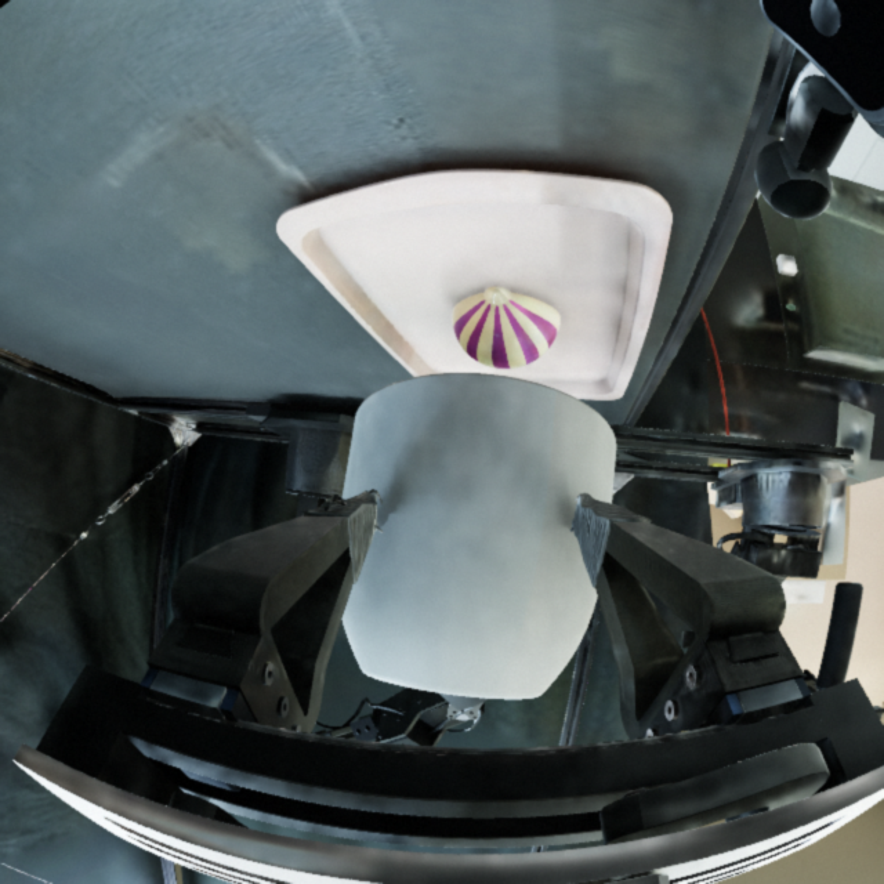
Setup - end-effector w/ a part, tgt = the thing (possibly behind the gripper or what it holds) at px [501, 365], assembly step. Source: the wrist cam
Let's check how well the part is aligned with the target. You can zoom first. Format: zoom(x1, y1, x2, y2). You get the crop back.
zoom(250, 210, 680, 640)
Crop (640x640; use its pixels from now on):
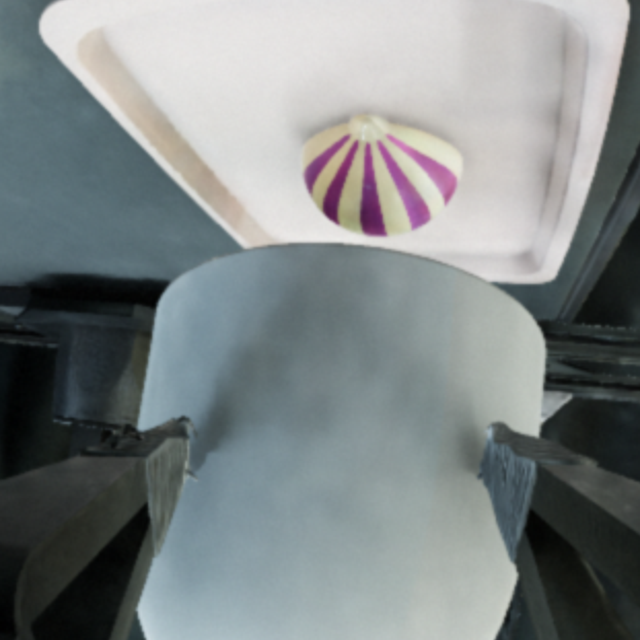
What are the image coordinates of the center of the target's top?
(374, 231)
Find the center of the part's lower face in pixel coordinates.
(349, 350)
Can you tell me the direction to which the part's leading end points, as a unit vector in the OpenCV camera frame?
[0.14, -0.89, 0.43]
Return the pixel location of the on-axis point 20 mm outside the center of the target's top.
(368, 287)
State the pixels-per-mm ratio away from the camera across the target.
1.1
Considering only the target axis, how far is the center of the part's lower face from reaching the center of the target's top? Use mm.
41.4 mm
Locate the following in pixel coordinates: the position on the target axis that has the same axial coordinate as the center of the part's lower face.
(361, 351)
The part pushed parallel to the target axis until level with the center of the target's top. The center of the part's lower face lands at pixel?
(362, 229)
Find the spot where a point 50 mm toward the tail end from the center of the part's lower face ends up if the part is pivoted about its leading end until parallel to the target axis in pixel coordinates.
(329, 505)
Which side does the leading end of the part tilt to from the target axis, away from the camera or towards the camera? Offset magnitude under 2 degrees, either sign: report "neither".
Away
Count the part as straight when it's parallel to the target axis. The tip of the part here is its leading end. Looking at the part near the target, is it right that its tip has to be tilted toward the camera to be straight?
Yes
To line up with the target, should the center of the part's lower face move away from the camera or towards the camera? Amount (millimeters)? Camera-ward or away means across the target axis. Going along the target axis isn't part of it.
Towards, 0.1 mm
